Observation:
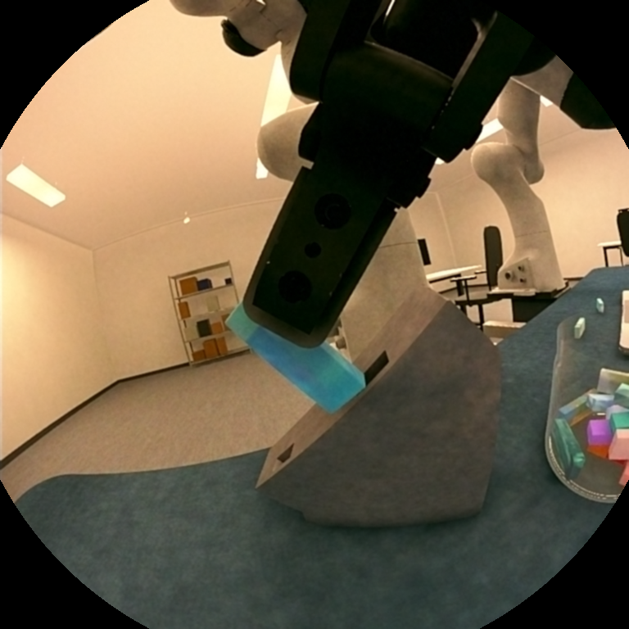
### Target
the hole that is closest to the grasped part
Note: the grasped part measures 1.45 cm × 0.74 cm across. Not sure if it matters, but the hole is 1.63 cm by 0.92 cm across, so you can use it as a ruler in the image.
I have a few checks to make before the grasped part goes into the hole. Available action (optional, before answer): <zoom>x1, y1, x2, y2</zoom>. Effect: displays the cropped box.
<zoom>180, 240, 460, 520</zoom>
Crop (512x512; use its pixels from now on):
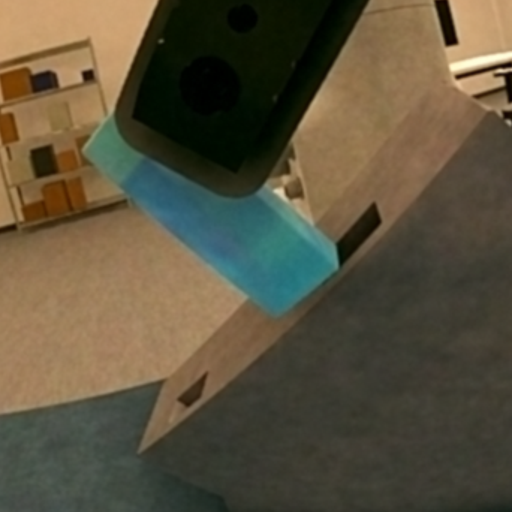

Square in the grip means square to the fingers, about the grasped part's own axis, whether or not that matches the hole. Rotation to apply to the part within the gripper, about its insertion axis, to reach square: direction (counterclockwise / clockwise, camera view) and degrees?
clockwise, 4°

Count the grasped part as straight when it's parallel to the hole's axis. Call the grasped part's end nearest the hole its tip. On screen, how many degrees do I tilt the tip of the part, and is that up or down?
7°, up

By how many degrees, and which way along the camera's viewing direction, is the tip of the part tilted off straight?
3° away from the camera

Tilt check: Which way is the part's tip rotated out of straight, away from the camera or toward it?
The tip is rotated 3° away from the camera.

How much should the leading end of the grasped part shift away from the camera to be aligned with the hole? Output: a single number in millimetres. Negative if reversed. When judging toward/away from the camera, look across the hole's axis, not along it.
4.6
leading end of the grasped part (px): [307, 283]
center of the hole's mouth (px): [349, 243]
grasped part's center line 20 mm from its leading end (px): [217, 207]
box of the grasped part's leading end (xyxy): [276, 245, 340, 319]
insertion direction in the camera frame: [0.81, 0.58, 0.06]
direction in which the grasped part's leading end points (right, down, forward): [0.74, 0.67, 0.10]
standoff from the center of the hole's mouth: 4.2 mm
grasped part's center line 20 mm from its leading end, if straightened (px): [208, 218]
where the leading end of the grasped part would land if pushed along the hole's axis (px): [326, 295]
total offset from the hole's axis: 10.9 mm
